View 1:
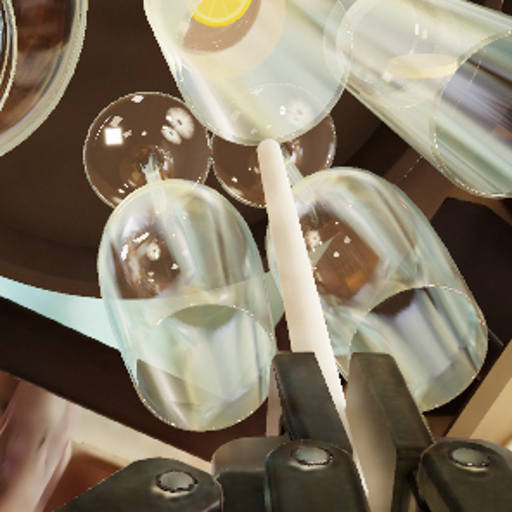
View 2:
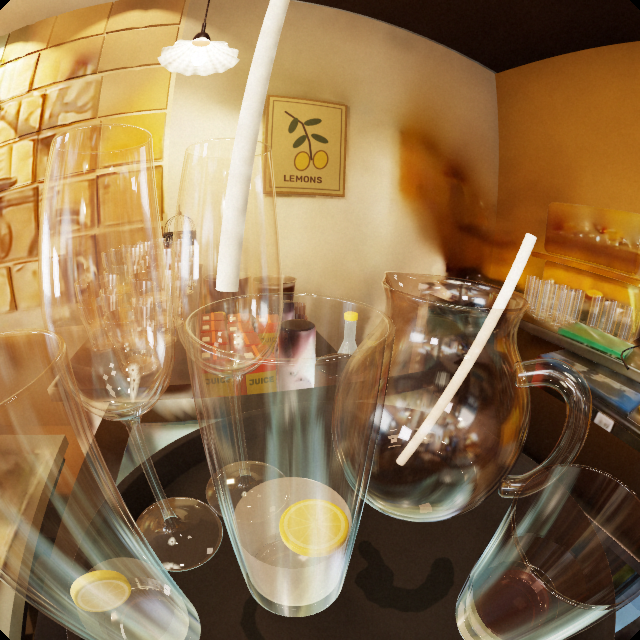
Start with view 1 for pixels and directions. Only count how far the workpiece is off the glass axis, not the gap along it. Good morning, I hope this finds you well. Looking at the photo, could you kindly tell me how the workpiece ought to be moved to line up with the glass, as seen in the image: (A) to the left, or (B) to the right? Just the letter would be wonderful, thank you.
A
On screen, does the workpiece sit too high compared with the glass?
No
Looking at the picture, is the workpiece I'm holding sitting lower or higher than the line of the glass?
lower
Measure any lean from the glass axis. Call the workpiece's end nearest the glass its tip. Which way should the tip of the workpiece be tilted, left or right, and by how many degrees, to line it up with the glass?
Left, 8 degrees
